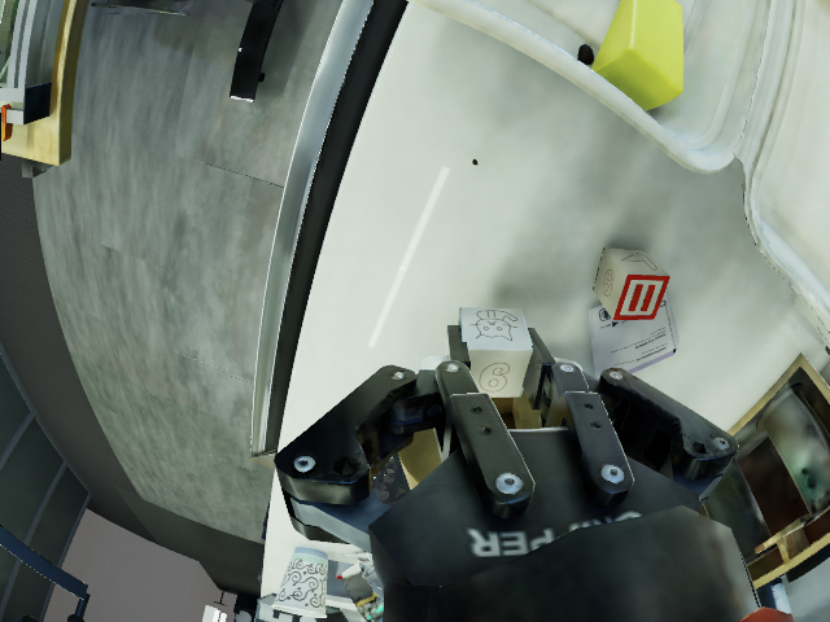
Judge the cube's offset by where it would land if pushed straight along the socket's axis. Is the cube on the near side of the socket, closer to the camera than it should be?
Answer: No
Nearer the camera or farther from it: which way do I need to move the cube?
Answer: Nearer the camera.
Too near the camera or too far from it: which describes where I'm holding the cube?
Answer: Too far from it.
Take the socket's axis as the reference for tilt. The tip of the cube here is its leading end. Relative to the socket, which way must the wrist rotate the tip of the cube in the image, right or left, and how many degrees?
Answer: Right, 8 degrees
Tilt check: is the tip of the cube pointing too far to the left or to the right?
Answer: left
